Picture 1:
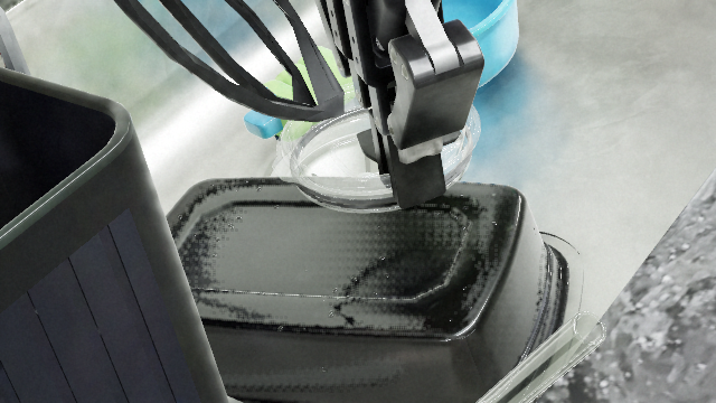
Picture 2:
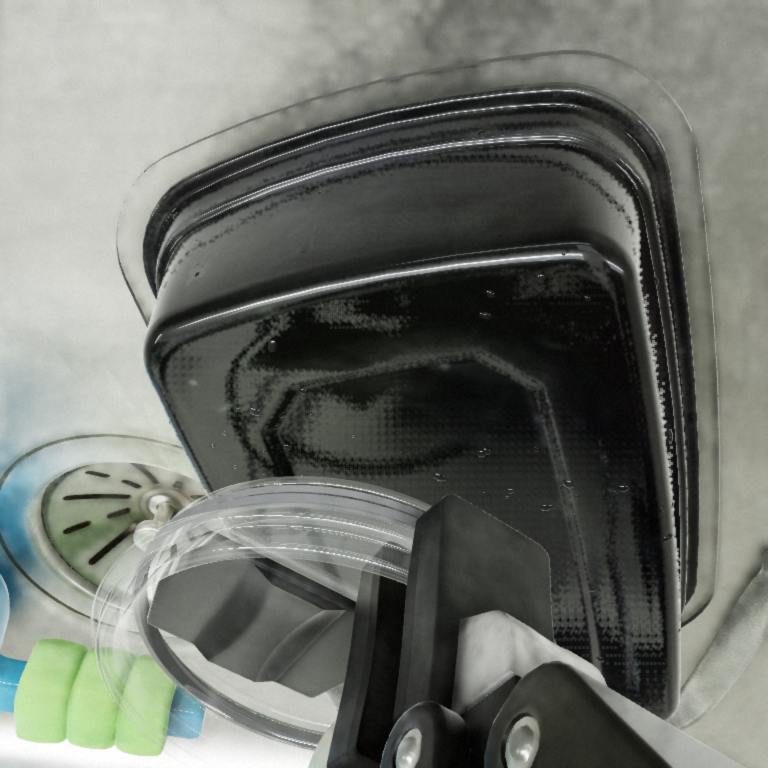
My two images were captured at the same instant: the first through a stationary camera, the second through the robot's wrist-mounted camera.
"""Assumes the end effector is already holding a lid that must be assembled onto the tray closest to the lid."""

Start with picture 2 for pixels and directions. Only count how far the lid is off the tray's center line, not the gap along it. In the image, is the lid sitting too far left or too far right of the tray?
Left

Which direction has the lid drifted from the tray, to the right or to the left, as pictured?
It has drifted to the left.

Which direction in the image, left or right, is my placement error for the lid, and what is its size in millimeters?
Left, 26.8 mm

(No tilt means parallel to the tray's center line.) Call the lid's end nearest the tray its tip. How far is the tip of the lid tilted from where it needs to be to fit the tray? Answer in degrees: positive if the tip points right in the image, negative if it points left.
+4°

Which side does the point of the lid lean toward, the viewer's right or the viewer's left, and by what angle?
The viewer's right, 4°

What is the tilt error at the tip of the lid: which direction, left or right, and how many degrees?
Right, 4°

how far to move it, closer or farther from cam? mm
farther, 28.5 mm

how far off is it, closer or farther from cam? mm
closer, 28.5 mm

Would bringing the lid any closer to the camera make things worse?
Yes
